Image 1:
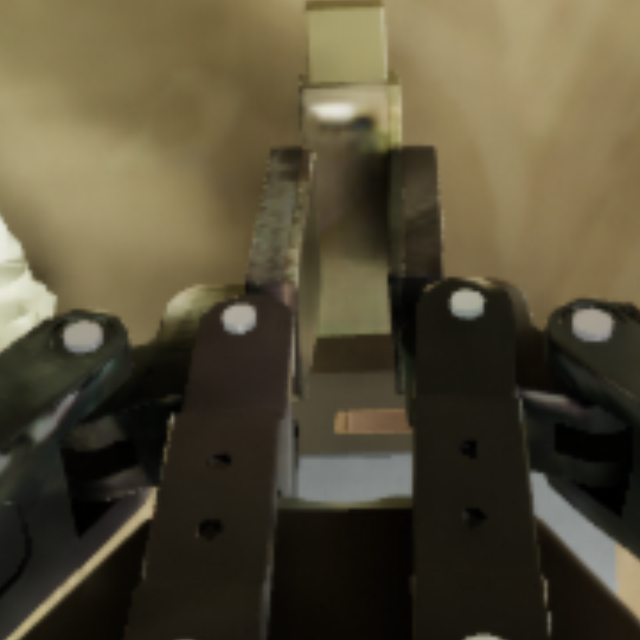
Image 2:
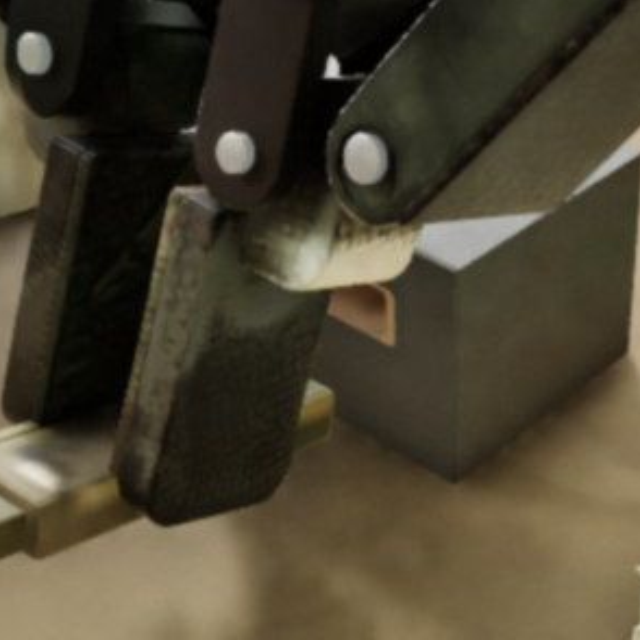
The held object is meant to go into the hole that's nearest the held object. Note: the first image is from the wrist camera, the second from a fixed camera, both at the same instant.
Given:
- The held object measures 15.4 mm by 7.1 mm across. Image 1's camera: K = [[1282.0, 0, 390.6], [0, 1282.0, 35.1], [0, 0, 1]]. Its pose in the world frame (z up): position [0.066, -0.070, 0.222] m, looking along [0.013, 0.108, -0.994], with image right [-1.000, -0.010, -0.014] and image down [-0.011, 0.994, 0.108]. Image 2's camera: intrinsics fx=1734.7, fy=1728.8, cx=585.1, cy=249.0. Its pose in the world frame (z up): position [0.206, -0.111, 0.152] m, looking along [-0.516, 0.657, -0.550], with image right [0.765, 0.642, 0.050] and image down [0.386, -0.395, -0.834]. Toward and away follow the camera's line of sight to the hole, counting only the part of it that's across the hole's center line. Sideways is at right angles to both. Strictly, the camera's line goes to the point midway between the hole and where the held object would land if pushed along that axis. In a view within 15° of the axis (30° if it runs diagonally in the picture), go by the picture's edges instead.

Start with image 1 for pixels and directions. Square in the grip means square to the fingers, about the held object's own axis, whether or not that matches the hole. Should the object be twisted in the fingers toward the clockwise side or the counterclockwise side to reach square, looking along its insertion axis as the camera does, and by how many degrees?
the clockwise side, 3 degrees
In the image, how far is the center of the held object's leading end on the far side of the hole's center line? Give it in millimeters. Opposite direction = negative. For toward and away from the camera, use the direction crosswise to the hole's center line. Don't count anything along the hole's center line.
6
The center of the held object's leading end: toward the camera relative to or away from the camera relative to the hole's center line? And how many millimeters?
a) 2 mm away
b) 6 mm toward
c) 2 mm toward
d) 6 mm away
d
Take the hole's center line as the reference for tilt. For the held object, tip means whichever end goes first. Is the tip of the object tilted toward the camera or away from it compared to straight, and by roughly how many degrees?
Away from the camera, 13°
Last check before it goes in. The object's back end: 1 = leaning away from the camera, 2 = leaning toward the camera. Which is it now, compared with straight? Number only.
2
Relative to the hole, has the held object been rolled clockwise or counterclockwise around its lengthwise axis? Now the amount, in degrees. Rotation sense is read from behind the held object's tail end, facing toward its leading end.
Counterclockwise, 3°
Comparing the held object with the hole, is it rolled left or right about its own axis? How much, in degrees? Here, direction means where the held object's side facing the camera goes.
Right, 3°
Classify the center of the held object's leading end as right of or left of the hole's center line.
Left
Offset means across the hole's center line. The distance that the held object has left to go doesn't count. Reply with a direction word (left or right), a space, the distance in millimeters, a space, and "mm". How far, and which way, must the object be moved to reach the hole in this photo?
right 5 mm
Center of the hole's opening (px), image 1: [393, 420]
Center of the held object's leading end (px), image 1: [360, 325]
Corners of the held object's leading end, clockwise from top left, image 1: [313, 316], [405, 311], [408, 335], [313, 340]
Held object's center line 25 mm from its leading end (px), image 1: [353, 188]
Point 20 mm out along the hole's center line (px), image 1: [388, 300]
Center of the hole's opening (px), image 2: [340, 292]
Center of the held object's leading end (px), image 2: [291, 391]
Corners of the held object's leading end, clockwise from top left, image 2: [250, 344], [339, 388], [333, 439], [245, 394]
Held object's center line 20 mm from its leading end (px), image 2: [167, 438]
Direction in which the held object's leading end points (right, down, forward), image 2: [0.58, -0.21, 0.79]
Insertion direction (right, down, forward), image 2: [0.60, -0.41, 0.68]
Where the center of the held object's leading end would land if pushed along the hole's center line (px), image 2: [370, 340]
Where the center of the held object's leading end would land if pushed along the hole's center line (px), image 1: [363, 408]
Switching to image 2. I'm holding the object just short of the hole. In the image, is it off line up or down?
down
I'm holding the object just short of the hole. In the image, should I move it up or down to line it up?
up
